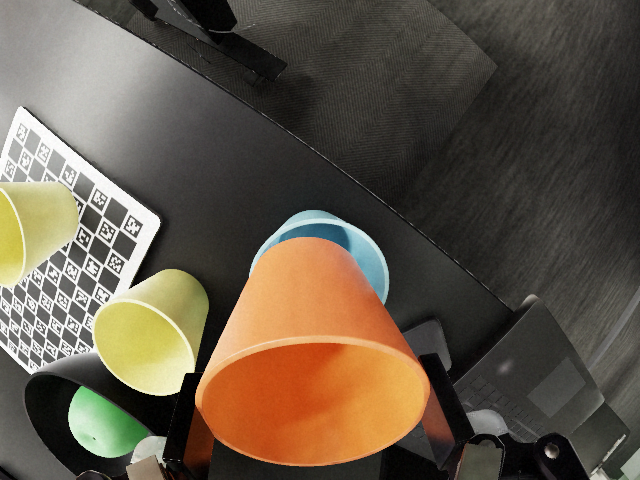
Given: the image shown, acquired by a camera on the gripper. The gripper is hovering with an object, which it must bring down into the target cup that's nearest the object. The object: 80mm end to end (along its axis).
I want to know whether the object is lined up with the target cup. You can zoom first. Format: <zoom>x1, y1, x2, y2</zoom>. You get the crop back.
<zoom>150, 130, 500, 480</zoom>
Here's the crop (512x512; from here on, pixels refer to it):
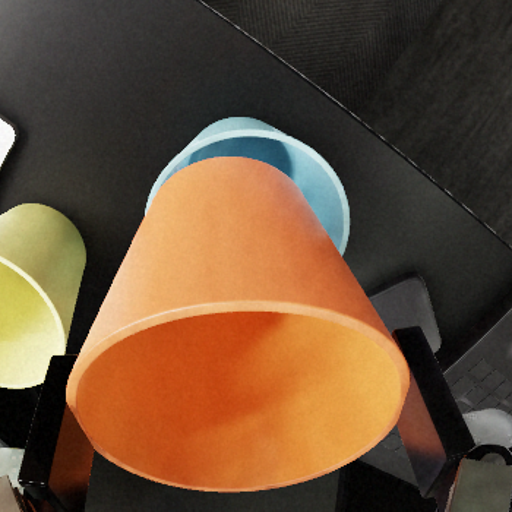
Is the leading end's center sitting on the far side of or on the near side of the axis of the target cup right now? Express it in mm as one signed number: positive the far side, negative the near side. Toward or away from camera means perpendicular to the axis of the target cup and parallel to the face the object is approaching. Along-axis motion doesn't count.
-5.4
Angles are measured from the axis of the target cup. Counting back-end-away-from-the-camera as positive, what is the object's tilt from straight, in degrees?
10.1 degrees
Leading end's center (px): (228, 227)
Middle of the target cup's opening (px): (248, 231)
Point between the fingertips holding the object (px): (234, 343)
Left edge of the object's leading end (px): (149, 234)
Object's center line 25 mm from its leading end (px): (231, 272)
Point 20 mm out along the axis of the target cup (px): (252, 256)
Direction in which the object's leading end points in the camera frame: [-0.07, -0.44, 0.90]
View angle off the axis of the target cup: 24.6 degrees
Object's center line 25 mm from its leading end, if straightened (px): (230, 260)
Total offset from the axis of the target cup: 8.8 mm
